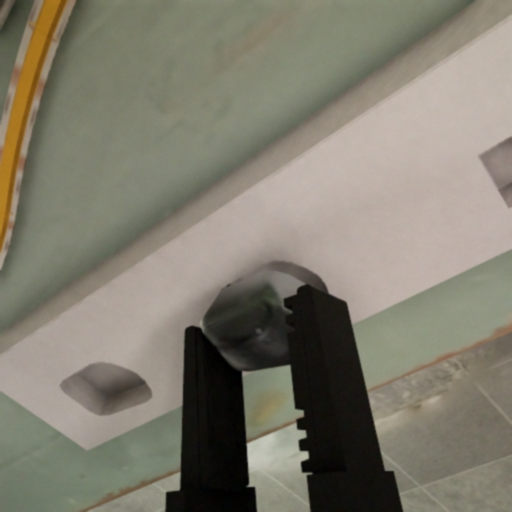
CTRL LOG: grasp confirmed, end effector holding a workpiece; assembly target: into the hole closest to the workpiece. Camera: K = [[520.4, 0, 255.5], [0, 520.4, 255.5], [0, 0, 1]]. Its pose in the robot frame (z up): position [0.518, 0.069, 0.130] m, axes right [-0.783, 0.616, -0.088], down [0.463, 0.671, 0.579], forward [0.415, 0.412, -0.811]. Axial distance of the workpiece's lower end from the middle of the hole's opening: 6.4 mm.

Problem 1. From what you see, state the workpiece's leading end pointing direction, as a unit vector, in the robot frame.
[-0.17, 0.15, -0.97]
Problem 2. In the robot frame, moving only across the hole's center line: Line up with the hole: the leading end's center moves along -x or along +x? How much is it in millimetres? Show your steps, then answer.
Move right ≈ 0.1 mm, along [-0.76, 0.65, 0.00]
Move to the far side ≈ 3.6 mm, along [0.65, 0.76, 0.00]
x: 0.1 × -0.76 + 3.6 × 0.65 = 2.3 mm
So: +x, 2.3 mm
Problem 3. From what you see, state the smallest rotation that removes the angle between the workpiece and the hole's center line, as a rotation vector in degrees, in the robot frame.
[-9, -10, 0]
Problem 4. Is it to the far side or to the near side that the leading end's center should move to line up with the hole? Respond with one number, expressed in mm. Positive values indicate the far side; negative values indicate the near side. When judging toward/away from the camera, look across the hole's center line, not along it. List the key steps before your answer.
Leading end at (275,304), hole at (276,299)
Gap along the axis ≈ 6.4 mm
Pushed straight in, it lands at (276,289)
Its miss has a component of 10.1 px to the near side
Scale that way ≈ 2.84 px/mm
Offset = 10.1 / 2.84 = 3.6 mm
So: 3.6
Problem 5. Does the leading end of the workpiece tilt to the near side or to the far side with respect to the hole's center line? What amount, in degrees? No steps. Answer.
0 deg
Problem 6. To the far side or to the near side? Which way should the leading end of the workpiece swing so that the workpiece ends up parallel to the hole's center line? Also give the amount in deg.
0 deg
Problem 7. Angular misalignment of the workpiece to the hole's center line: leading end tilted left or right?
Right
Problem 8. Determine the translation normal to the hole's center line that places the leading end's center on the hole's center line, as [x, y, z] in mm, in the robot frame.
[2.3, 2.7, 0.0]
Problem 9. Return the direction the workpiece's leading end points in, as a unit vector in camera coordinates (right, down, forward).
[0.31, -0.54, 0.78]
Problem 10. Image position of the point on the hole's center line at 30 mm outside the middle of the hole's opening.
(268,384)
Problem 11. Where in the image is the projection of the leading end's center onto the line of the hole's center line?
(274,314)
